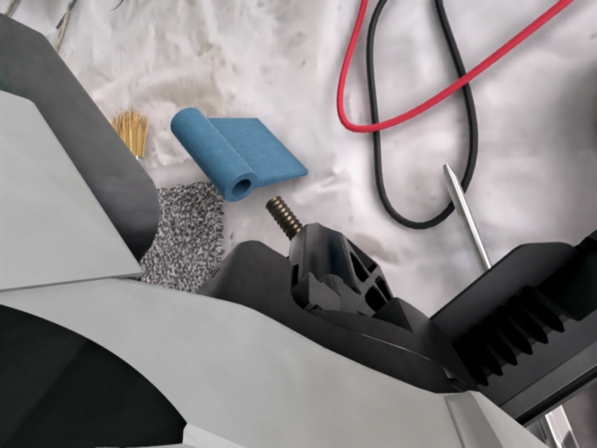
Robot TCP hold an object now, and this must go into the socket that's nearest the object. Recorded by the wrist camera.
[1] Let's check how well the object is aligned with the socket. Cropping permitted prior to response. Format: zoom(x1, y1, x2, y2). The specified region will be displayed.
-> zoom(210, 140, 320, 250)
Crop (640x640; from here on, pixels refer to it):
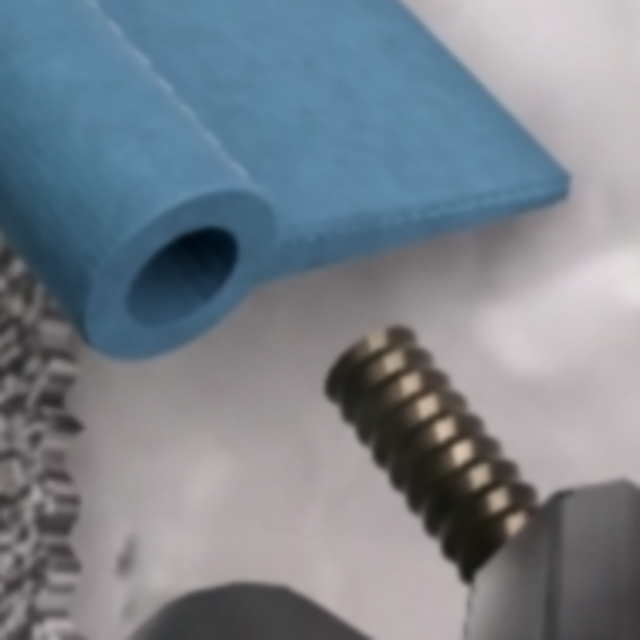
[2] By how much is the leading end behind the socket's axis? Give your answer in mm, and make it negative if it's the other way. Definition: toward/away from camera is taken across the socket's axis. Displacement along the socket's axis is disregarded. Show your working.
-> Leading end at (372, 366), socket at (183, 277)
Gap along the axis ≈ 13.5 mm
Pushed straight in, it lands at (270, 249)
Its miss has a component of 34.2 px away from the viewer
Scale that way ≈ 6.89 px/mm
Offset = 34.2 / 6.89 = 5.0 mm
Answer: 5.0
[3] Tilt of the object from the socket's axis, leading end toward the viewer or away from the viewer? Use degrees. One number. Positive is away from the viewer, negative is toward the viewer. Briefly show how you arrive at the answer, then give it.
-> If it were straight, the object would be seen about 64° from end-on
It's seen about 59° from end-on
Its back end leans 64 - 59 = 5° toward the viewer, so its leading end points away from the viewer
Answer: 5
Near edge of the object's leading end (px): (354, 343)
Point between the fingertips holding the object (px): (590, 619)
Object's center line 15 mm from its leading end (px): (479, 509)
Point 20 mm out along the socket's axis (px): (337, 462)
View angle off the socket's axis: 58°
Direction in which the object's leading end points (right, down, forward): [-0.55, -0.72, 0.43]
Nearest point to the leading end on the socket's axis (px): (285, 400)
